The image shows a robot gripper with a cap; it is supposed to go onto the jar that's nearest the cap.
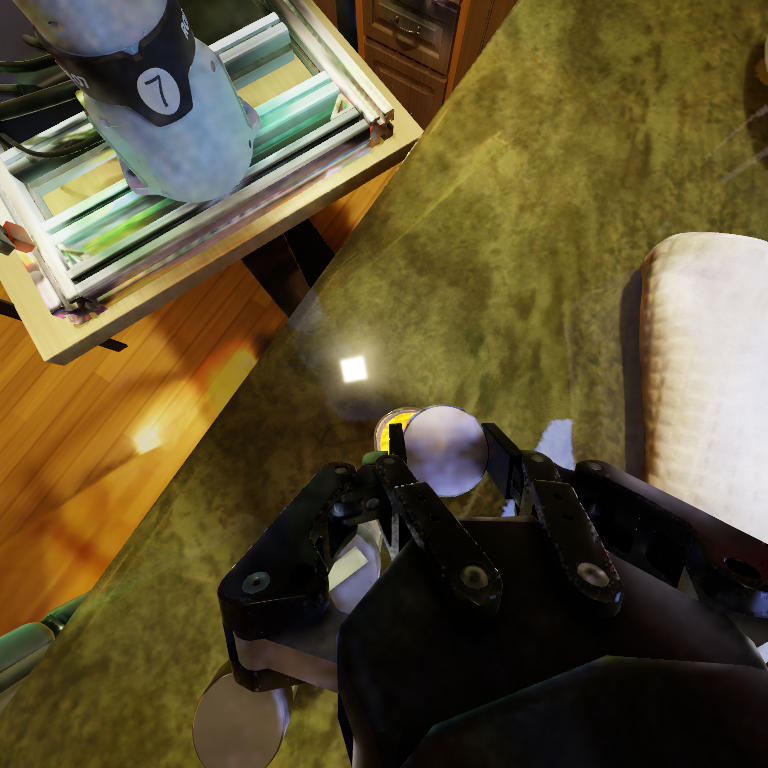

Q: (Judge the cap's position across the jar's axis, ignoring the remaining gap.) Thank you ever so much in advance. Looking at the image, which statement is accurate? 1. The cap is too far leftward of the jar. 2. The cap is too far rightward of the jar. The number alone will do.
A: 2

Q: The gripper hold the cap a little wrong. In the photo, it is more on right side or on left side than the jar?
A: Right side

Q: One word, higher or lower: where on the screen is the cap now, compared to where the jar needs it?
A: lower
